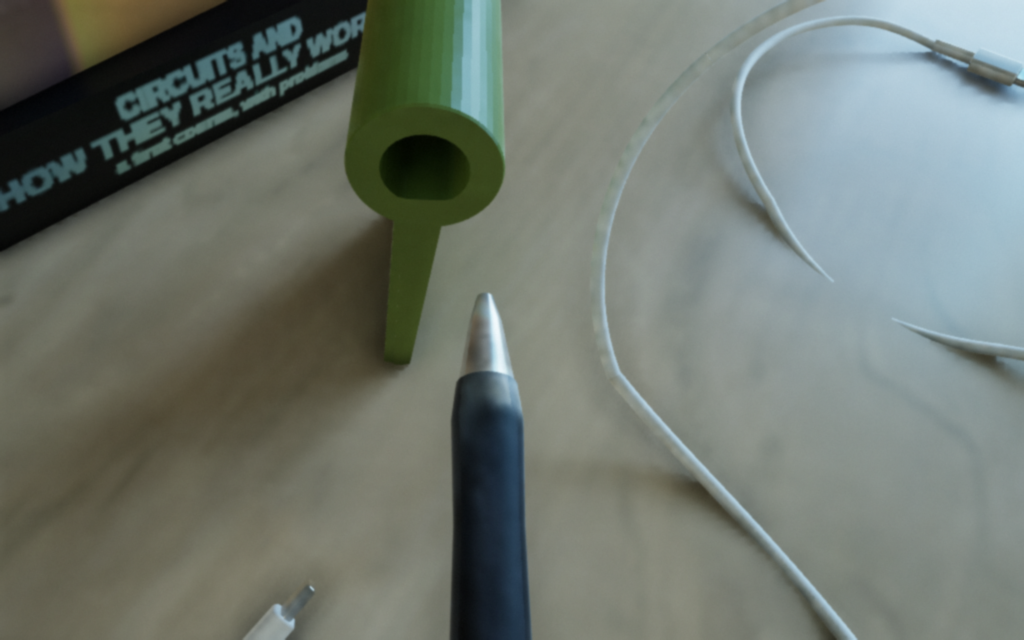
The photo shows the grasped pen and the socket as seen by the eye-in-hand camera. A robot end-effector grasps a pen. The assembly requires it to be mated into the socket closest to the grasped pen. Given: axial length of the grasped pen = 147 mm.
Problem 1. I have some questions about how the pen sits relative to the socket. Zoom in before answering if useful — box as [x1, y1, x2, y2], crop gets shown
[140, 50, 730, 640]
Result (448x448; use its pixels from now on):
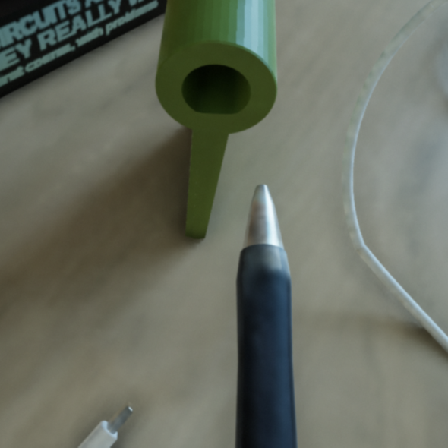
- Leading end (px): [262, 187]
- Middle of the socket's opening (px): [216, 92]
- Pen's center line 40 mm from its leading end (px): [261, 373]
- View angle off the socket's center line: 41°
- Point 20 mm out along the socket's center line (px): [212, 156]
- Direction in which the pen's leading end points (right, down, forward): [-0.01, -0.85, 0.53]

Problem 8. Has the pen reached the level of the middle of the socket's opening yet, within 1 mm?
No
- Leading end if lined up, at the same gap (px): [211, 169]
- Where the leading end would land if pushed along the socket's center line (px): [261, 110]

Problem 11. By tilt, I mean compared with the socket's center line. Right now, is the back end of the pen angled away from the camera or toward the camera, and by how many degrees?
Away from the camera, 7 degrees

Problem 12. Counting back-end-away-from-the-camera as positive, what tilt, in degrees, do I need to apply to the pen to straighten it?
-7 degrees

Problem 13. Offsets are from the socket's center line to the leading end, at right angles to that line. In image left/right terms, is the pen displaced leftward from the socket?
No

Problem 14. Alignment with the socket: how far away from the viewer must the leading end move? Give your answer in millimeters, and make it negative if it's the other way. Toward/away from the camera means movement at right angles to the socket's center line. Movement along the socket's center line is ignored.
-5

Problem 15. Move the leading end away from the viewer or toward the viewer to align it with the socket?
Toward
